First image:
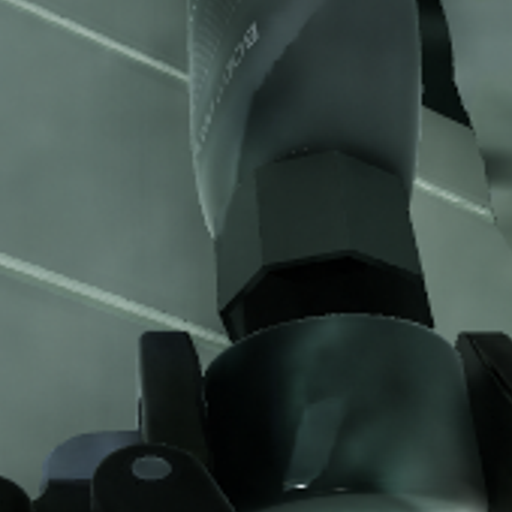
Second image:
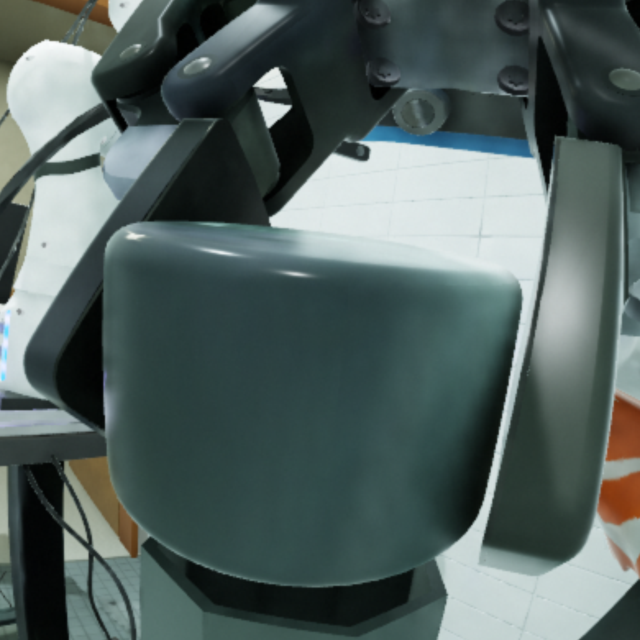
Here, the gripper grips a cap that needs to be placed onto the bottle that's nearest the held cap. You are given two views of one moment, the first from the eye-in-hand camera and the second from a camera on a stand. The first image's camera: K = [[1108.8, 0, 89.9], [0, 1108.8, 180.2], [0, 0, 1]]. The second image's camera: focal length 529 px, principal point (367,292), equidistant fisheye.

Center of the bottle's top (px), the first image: (328,321)
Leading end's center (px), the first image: (327,367)
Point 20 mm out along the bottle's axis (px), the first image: (345,440)
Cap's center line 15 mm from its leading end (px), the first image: (341,471)
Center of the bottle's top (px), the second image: (299,550)
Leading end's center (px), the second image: (299,477)
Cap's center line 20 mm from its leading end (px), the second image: (319,277)
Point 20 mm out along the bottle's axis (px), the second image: (326,360)
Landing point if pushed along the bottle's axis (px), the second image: (290,548)
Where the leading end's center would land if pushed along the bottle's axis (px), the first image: (321,321)

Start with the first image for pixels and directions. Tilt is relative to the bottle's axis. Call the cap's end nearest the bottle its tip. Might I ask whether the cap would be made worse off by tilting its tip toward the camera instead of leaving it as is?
Yes

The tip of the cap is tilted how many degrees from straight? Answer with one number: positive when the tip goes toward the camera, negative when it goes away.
+12°
